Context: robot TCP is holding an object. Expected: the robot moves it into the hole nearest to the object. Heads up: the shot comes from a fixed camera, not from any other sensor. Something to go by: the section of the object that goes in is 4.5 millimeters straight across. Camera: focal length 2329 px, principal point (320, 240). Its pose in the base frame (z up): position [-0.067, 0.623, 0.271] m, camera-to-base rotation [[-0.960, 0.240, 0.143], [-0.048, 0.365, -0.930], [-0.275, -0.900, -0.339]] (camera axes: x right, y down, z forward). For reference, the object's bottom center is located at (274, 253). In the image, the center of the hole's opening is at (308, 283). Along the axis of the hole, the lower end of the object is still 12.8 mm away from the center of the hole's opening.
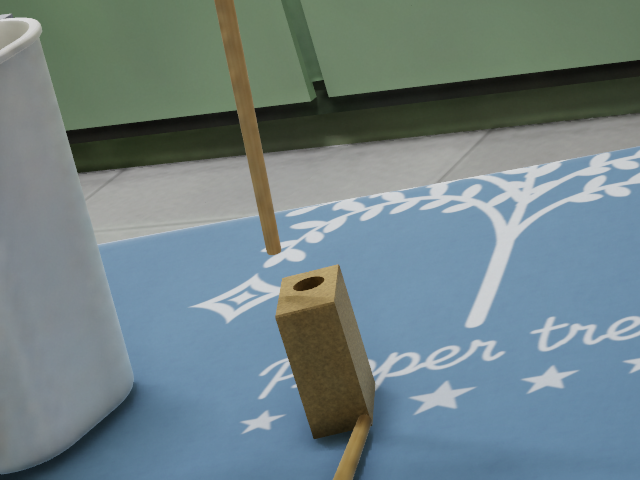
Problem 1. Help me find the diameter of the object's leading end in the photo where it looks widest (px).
15
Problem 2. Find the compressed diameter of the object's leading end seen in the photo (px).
4
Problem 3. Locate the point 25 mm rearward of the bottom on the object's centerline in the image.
(257, 168)
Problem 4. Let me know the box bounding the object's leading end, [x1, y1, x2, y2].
[267, 250, 282, 255]
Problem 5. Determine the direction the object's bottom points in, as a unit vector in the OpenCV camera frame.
[0.18, 0.94, 0.29]
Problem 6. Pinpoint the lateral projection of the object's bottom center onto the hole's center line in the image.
(296, 242)
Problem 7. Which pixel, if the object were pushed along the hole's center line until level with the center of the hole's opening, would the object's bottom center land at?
(287, 294)
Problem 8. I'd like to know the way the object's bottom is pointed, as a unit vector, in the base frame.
[0.09, 0.07, -0.99]
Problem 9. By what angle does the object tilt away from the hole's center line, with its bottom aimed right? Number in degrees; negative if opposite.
-6
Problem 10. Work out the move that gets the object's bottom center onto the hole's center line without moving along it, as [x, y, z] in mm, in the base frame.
[-6.0, -4.1, 0.0]
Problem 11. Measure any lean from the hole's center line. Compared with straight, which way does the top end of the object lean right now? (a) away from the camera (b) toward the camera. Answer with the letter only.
a
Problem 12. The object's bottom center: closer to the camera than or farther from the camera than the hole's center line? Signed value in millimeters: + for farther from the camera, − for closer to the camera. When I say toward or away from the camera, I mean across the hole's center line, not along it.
-3.0
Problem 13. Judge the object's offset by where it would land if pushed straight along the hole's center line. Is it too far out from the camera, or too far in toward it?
Too far in toward the camera, 3.0 mm.
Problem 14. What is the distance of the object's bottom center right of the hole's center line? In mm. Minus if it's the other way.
-6.6
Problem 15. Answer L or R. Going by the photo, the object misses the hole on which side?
L
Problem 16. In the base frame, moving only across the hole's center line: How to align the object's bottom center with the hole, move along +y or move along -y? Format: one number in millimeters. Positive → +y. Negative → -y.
-4.1
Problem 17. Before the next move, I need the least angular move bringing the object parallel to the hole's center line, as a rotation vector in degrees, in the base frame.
[-4, 5, 0]
